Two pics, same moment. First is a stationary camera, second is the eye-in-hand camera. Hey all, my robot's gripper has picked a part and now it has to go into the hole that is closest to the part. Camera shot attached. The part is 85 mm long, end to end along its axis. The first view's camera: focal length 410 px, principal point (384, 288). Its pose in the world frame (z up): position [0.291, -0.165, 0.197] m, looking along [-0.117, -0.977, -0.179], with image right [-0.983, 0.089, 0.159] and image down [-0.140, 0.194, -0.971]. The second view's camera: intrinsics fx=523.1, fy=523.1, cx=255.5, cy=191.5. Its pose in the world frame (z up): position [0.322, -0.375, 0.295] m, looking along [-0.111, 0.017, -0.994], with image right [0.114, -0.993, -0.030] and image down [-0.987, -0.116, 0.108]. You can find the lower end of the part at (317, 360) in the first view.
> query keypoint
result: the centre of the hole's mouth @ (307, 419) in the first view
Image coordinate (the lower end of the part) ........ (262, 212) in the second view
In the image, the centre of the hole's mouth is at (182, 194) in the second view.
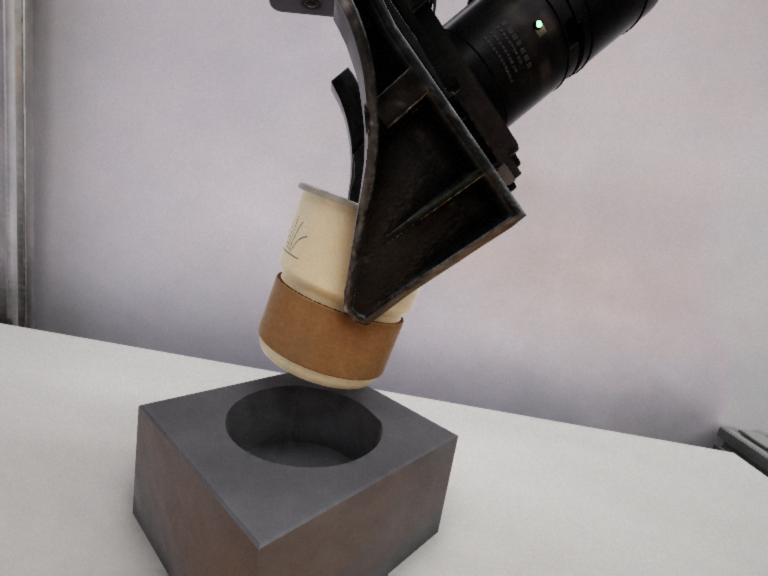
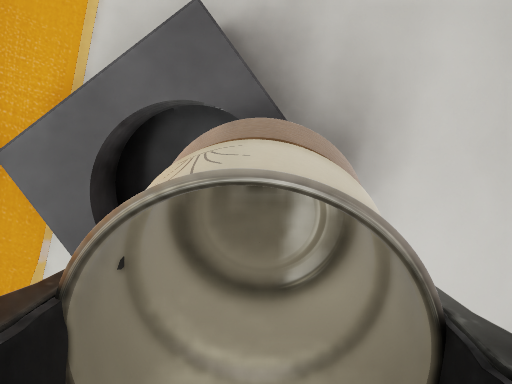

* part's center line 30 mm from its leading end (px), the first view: (337, 309)
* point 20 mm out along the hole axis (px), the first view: (312, 379)
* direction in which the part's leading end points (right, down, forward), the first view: [-0.36, 0.92, 0.14]
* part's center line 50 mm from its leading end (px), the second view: (254, 280)
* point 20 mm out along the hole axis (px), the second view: (172, 201)
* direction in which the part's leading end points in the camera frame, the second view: [0.05, -0.32, 0.95]
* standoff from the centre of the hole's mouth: 17.2 mm
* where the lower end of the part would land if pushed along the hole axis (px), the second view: (262, 205)
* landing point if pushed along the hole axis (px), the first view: (313, 390)
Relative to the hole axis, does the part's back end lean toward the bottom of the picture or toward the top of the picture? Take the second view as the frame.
down
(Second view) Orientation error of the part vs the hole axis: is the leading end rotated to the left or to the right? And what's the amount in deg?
right, 1.1 degrees
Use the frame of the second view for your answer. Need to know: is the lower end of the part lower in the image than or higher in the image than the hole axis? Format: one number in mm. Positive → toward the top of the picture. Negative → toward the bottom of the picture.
-4.0
